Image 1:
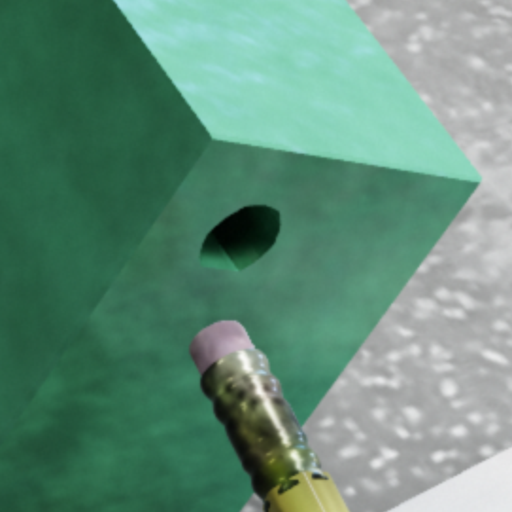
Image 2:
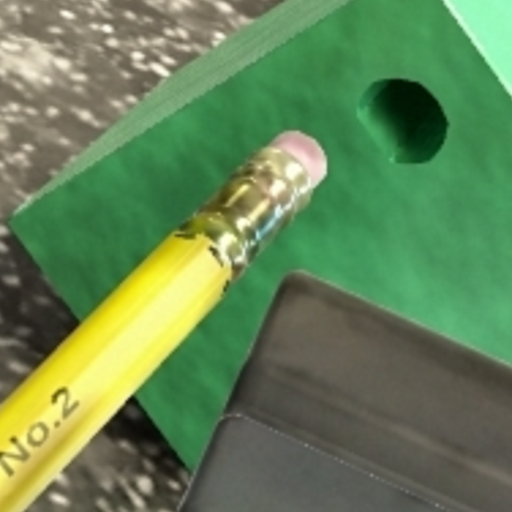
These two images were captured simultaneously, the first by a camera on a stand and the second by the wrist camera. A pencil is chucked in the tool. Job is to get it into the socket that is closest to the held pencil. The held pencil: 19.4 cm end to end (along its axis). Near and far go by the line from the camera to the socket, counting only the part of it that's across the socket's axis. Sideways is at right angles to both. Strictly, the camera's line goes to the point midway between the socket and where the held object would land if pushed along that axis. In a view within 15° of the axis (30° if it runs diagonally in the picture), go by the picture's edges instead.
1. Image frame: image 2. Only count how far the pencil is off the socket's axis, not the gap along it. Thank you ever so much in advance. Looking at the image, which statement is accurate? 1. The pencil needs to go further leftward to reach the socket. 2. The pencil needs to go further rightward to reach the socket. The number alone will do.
2
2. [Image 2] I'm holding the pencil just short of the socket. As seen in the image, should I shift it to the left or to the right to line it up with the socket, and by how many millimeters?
To the right, 5.0 mm
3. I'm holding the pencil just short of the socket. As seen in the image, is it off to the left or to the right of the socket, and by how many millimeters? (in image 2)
To the left, 5.0 mm
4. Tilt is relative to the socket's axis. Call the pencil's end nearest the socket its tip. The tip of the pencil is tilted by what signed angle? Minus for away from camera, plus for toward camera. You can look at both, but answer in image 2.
+9°
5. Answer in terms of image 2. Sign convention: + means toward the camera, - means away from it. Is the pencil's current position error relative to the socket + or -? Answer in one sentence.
The error is -.
